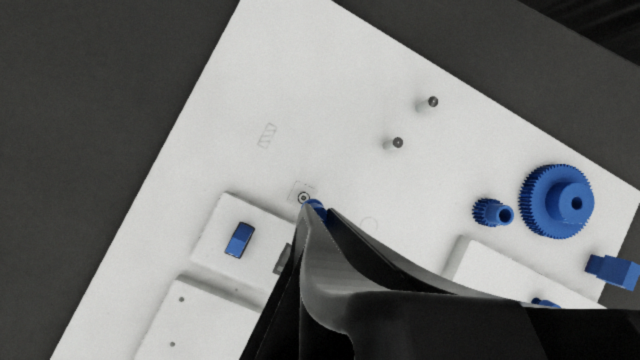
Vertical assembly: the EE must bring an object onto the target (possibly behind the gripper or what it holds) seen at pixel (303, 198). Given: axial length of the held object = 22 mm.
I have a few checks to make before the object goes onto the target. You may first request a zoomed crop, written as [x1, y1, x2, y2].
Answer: [250, 150, 350, 250]
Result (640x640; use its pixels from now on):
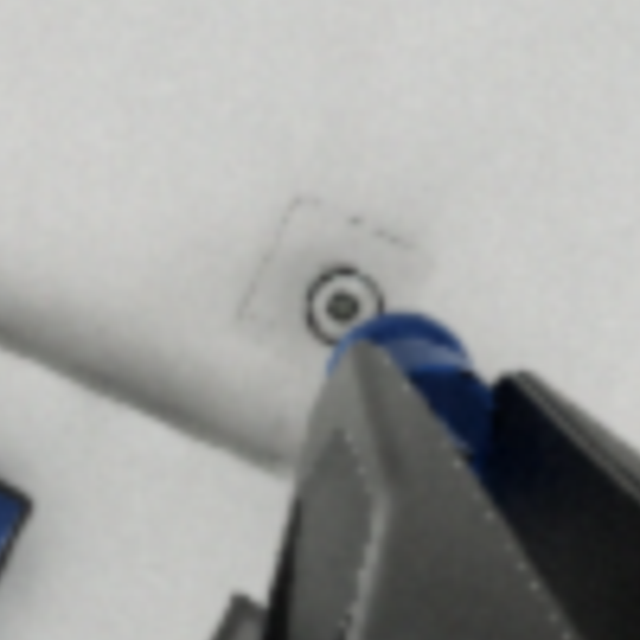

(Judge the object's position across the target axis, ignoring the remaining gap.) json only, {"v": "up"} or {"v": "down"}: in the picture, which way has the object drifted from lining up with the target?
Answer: {"v": "down"}
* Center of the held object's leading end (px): (396,380)
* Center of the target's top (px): (345,309)
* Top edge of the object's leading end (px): (399,309)
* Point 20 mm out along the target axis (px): (361,329)
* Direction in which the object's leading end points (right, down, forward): [-0.25, -0.22, 0.94]

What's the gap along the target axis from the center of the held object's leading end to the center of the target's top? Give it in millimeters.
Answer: Unclear from nearly end-on: probably 8 to 25 mm. A look from the side would help.
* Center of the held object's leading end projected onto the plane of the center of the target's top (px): (380,360)
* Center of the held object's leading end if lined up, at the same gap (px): (357,324)
